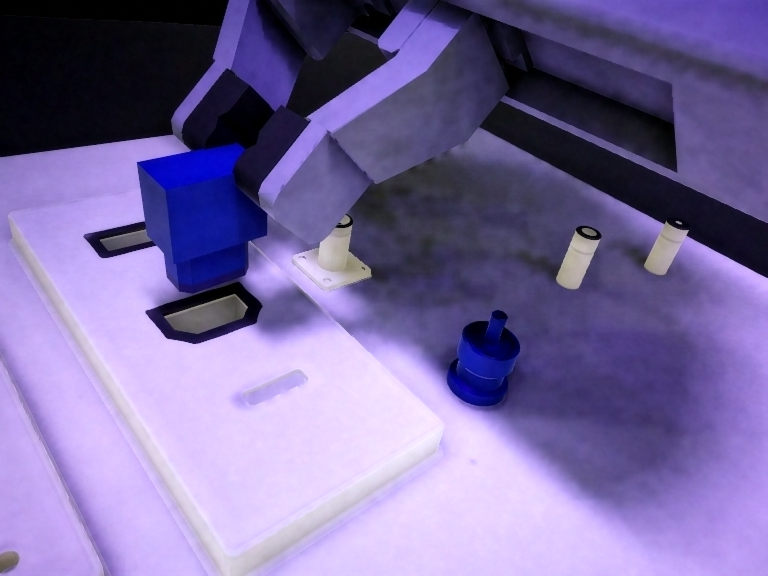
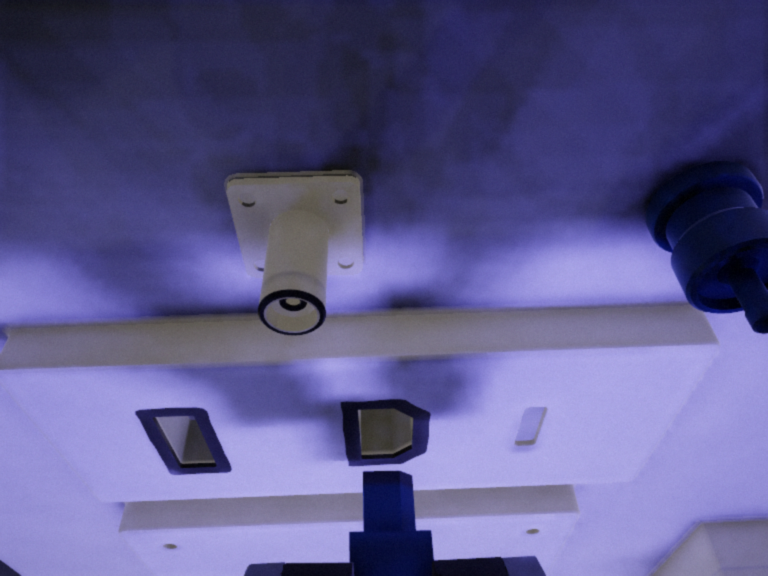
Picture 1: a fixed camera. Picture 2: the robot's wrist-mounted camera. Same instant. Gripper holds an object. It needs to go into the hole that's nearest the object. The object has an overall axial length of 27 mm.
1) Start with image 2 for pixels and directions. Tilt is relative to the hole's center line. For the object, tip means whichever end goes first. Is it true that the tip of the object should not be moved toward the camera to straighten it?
Yes
